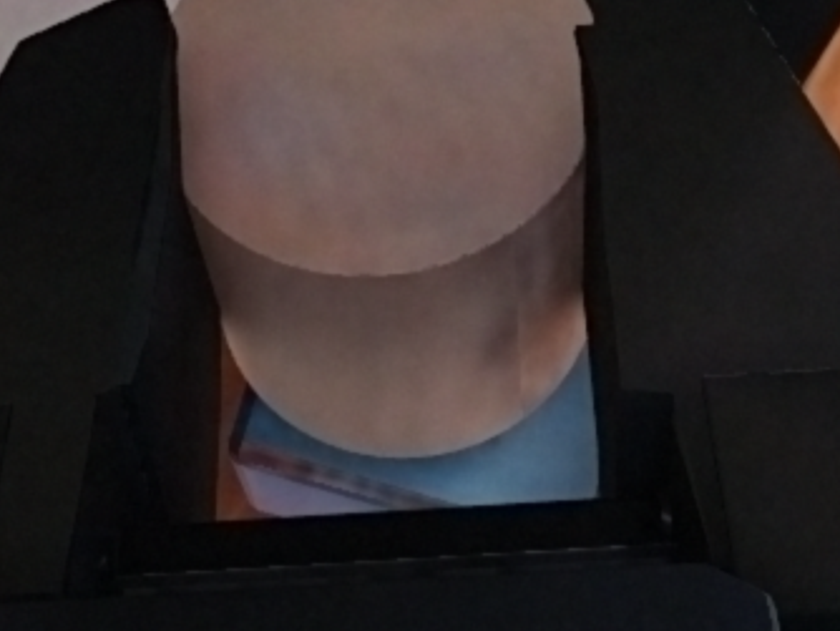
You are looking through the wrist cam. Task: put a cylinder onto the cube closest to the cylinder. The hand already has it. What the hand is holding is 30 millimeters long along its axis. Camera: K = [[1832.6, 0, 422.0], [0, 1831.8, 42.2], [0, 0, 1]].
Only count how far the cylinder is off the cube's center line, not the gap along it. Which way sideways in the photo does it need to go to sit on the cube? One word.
right

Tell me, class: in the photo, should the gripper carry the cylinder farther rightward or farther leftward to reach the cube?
It should carry it farther rightward.

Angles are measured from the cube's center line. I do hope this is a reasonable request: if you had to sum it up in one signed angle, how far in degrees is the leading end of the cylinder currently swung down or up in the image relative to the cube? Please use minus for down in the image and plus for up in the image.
-12°

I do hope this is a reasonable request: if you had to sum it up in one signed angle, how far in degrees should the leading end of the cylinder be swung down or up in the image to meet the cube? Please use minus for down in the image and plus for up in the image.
+12°

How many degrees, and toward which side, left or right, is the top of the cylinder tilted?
5 degrees, left

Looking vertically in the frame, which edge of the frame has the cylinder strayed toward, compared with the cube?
The top edge

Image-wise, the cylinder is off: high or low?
High

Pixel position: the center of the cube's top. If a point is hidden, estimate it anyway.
x=457, y=327

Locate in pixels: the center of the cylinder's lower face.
x=407, y=279

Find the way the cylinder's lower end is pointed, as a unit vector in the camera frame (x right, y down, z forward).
[0.06, 0.56, 0.83]

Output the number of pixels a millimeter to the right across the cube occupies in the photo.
12.4

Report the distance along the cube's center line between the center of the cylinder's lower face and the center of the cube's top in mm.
Hard to tell when looking along the axis: probably 2 to 18 mm. A side view would help.

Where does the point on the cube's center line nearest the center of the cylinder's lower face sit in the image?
x=461, y=308
